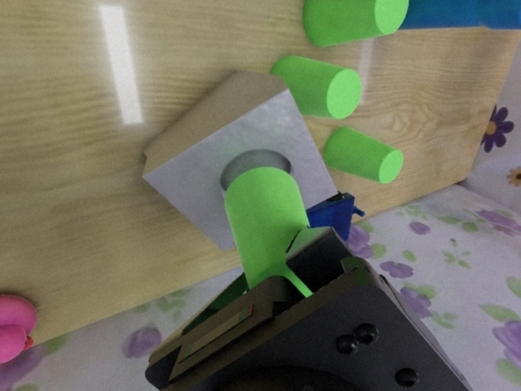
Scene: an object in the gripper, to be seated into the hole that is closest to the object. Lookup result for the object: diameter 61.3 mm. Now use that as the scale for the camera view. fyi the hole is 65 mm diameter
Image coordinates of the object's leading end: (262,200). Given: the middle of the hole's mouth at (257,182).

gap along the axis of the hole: 21 mm
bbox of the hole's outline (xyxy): [219, 148, 294, 210]
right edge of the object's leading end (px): (298,189)
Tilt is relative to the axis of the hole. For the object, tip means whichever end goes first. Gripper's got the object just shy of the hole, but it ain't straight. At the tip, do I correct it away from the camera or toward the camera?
Toward
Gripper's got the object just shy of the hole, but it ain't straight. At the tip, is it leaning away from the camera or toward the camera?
Away
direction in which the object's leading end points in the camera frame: [-0.17, -0.56, 0.81]
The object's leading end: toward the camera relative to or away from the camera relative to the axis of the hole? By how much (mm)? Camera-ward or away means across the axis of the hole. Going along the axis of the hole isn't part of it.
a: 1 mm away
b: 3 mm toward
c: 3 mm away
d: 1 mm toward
c
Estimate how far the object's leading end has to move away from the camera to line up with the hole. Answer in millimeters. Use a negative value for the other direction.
-3
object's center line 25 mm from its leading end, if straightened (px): (268,221)
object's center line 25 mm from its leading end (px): (268,219)
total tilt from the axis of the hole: 4°
